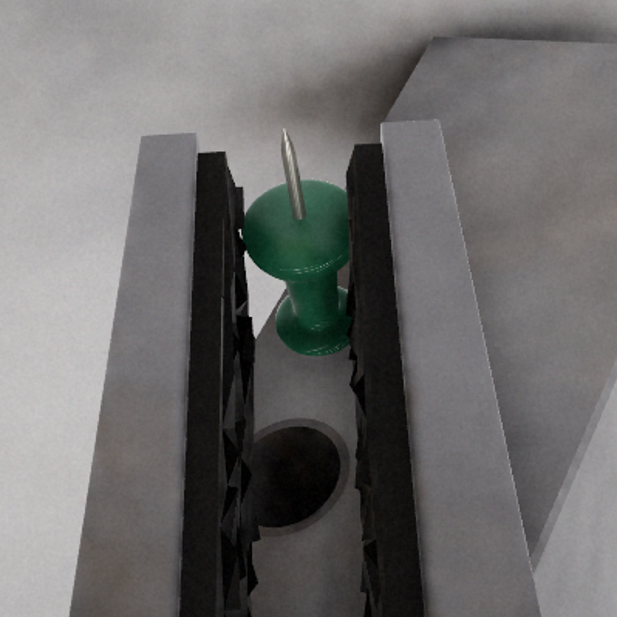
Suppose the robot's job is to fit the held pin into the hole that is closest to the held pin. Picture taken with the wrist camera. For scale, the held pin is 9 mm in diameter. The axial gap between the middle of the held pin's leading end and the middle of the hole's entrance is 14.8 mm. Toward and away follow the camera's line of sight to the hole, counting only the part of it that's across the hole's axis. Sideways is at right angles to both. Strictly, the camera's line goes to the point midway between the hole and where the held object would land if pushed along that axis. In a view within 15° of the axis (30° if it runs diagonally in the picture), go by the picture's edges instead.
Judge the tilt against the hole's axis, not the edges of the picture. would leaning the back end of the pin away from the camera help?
yes
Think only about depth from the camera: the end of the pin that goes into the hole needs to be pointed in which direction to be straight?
Toward the camera
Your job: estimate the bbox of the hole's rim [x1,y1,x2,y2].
[231, 426, 340, 527]
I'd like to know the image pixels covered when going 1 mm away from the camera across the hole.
8.9
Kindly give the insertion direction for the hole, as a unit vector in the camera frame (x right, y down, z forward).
[0.39, 0.63, 0.67]
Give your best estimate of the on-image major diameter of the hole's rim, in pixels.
117 px
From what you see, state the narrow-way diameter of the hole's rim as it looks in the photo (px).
91 px
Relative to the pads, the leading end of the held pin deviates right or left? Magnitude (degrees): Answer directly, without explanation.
right, 4.4°
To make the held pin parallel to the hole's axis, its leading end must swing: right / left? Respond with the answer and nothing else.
right
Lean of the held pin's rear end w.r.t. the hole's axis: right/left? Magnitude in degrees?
right, 11.0°
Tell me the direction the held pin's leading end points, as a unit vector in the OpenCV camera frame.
[0.16, 0.63, 0.76]
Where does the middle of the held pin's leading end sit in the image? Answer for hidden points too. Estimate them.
(319, 322)
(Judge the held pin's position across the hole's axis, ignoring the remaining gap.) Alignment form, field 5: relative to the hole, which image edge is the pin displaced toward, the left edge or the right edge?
Right edge
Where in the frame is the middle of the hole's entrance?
(285, 475)
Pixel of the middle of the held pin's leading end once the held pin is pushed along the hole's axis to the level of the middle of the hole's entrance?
(377, 423)
